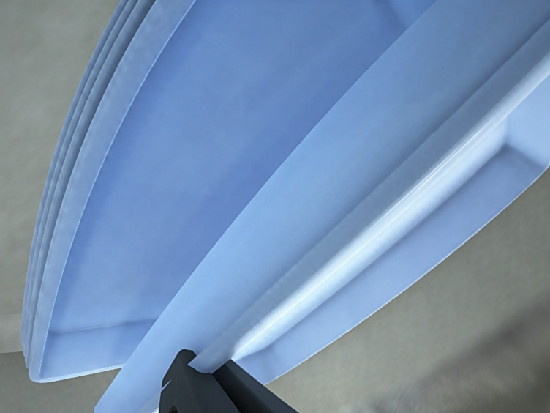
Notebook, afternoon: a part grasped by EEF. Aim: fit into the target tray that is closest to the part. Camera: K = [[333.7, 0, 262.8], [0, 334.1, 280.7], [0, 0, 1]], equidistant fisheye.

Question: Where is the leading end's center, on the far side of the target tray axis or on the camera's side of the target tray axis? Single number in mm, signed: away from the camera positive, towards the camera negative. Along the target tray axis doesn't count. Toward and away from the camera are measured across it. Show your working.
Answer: Leading end at (310, 270), target tray at (257, 250)
Gap along the axis ≈ 21.6 mm
Pushed straight in, it lands at (290, 237)
Its miss has a component of 5.3 px away from the camera
Scale that way ≈ 0.79 px/mm
Offset = 5.3 / 0.79 = 6.7 mm
So: 6.7
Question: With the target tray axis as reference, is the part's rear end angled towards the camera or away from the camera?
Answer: away
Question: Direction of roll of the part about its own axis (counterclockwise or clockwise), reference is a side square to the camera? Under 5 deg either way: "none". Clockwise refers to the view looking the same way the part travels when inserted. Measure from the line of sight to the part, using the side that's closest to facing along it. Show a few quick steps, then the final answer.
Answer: Across its leading end, its midline runs from (193, 373) to (505, 88)
Square to the camera, that would run from (130, 390) to (487, 146)
So it's rolled about 28° counterclockwise
So: counterclockwise
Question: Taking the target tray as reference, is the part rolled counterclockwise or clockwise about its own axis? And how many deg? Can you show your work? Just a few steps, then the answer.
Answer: Across its leading end, its midline runs from (193, 373) to (505, 88)
Matched to the target tray, that would run from (194, 373) to (505, 88)
So it's rolled about 0°
So: 0 deg
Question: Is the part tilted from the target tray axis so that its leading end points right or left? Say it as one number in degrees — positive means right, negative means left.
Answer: -3
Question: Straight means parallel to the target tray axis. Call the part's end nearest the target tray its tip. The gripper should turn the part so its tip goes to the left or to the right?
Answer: So the tip goes to the right.
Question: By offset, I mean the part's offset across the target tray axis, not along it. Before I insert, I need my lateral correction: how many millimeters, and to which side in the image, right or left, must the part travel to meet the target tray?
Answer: 18.4 mm, left
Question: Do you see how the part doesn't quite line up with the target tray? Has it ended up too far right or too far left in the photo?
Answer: It's ended up too far right.
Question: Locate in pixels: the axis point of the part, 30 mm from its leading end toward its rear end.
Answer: (343, 320)
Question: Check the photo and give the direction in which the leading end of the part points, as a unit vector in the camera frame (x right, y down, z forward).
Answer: [-0.50, -0.81, 0.30]
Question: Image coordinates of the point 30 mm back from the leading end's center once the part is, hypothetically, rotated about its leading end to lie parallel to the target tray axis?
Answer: (340, 321)
